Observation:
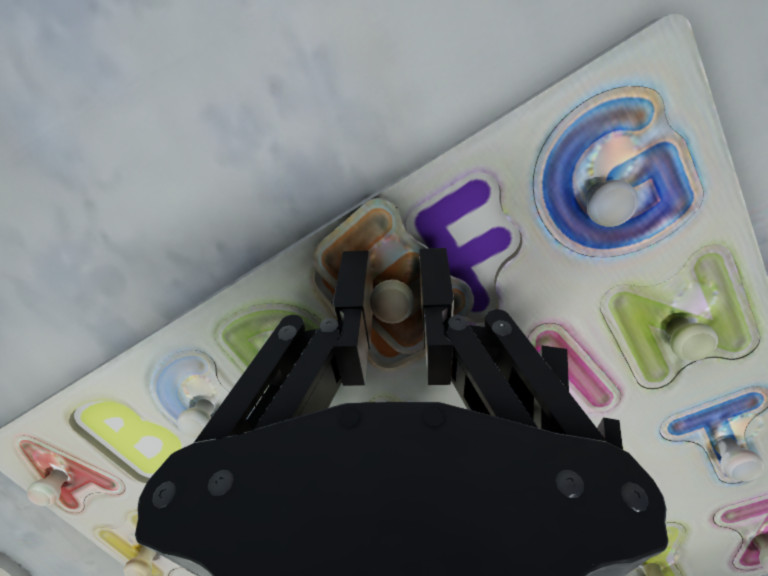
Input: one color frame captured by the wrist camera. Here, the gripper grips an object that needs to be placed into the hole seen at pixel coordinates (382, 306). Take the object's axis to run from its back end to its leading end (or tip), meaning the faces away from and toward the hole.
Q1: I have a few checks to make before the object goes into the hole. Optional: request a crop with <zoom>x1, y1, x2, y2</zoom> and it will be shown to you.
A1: <zoom>190, 60, 600, 470</zoom>
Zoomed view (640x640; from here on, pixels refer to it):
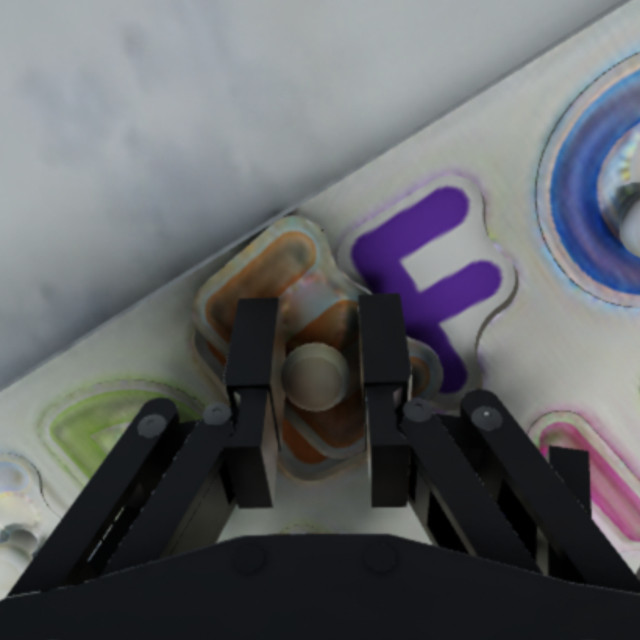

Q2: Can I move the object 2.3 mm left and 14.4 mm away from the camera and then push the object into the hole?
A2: No. Tilt the object's back end 7° away from the camera, pivoting on its leading end. Twist it 8° clockwise, as seen from its back end. Then make that move, and push it straight in.
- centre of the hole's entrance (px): [301, 385]
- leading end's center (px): [318, 339]
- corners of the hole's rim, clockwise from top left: [176, 338], [298, 259], [420, 430], [303, 492]
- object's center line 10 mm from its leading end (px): [316, 356]
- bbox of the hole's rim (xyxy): [176, 259, 420, 492]
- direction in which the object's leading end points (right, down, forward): [0.06, -0.32, 0.95]
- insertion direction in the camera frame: [0.07, -0.43, 0.90]
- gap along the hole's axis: 7.2 mm
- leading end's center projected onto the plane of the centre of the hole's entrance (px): [320, 325]
